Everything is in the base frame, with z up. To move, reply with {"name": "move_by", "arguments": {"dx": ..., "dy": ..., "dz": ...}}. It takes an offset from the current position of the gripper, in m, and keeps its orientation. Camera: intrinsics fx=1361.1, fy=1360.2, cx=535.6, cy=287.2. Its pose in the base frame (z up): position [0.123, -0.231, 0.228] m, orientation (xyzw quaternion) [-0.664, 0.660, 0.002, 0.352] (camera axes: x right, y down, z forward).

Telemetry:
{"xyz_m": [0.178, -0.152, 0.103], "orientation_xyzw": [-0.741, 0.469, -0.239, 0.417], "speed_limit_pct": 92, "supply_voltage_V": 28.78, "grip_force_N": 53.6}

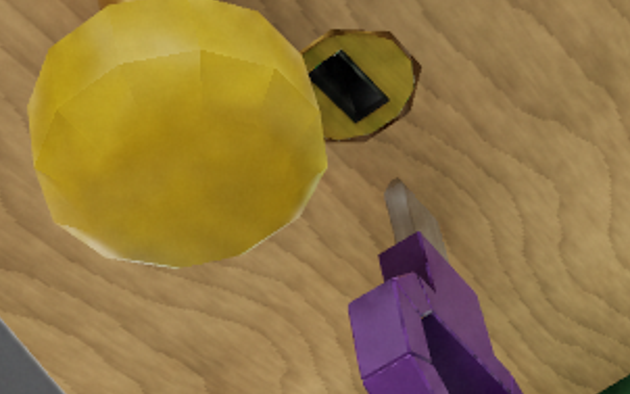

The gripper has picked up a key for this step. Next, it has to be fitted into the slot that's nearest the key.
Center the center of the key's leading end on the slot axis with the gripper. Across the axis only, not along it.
{"name": "move_by", "arguments": {"dx": 0.000, "dy": 0.000, "dz": 0.006}}

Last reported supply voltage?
28.78 V

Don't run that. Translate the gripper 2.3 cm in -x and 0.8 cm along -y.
{"name": "move_by", "arguments": {"dx": -0.023, "dy": -0.008, "dz": 0.000}}
